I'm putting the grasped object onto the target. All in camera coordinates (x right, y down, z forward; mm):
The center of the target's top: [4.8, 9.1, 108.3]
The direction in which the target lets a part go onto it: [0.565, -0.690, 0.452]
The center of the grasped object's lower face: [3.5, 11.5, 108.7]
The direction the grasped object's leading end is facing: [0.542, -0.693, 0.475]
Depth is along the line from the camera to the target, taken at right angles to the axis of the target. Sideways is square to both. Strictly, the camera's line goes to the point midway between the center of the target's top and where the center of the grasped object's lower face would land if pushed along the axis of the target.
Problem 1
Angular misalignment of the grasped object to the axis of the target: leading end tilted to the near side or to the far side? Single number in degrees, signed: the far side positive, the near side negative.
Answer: 1.4
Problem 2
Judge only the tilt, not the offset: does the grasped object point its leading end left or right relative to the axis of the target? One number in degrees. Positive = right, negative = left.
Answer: -1.3
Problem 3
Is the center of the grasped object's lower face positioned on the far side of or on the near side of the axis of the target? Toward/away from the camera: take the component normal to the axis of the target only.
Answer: far side
